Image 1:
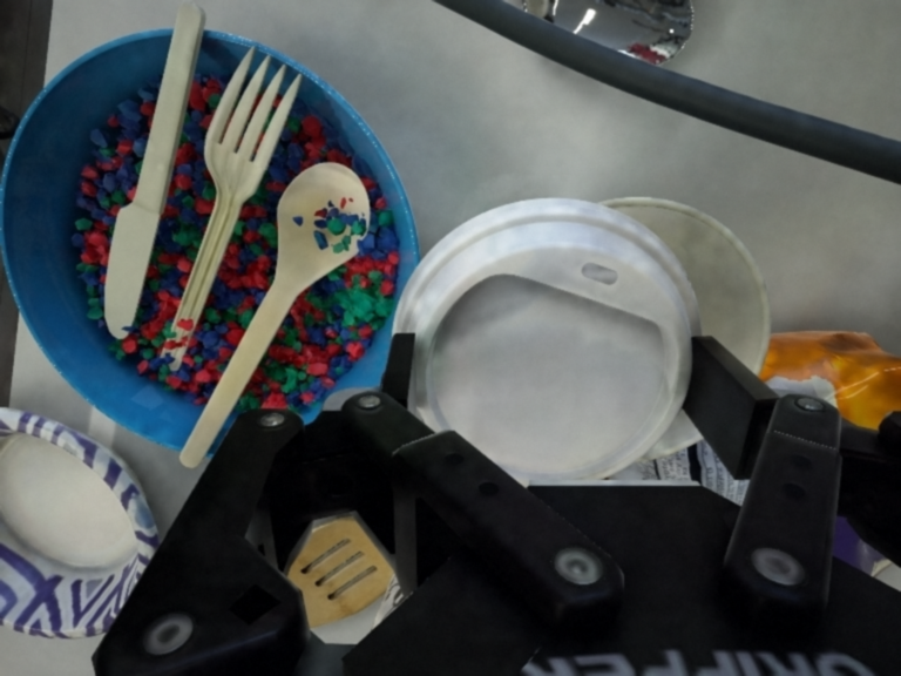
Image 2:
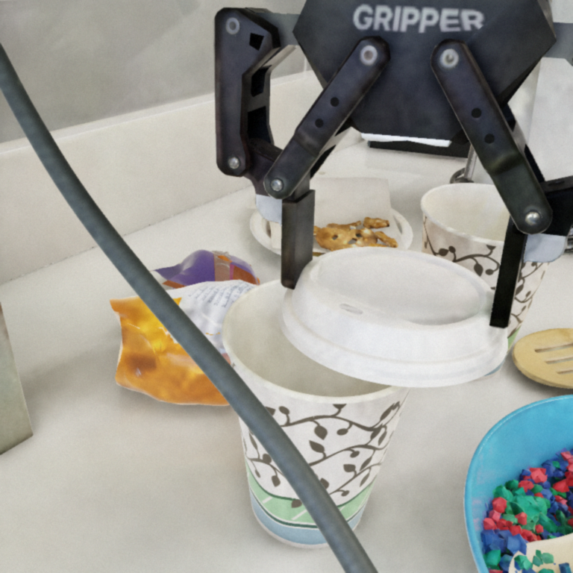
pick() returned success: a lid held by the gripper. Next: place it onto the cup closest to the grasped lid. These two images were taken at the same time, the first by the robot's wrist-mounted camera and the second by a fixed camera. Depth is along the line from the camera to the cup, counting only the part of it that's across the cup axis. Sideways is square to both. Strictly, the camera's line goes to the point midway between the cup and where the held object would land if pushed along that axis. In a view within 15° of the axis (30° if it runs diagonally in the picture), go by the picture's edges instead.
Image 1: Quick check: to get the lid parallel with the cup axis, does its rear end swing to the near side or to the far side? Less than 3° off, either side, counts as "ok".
Near side

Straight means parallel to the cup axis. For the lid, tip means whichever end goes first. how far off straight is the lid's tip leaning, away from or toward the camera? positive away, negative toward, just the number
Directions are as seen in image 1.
-6°

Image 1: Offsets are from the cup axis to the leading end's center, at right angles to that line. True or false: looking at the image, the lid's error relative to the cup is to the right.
False

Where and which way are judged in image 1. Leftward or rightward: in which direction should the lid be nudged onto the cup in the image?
Rightward
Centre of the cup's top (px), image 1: [625, 340]
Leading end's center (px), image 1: [543, 352]
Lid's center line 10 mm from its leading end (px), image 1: [547, 367]
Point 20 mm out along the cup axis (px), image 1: [641, 361]
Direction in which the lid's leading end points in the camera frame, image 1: [0.04, -0.40, 0.92]
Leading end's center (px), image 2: [390, 320]
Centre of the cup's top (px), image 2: [325, 328]
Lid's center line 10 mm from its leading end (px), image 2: [393, 298]
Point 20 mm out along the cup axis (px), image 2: [329, 289]
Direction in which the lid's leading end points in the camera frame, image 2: [-0.06, 0.90, 0.44]
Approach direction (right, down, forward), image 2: [-0.05, 0.84, 0.54]
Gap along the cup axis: 12.0 mm
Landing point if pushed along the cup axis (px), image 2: [386, 344]
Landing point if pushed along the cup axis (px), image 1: [540, 340]
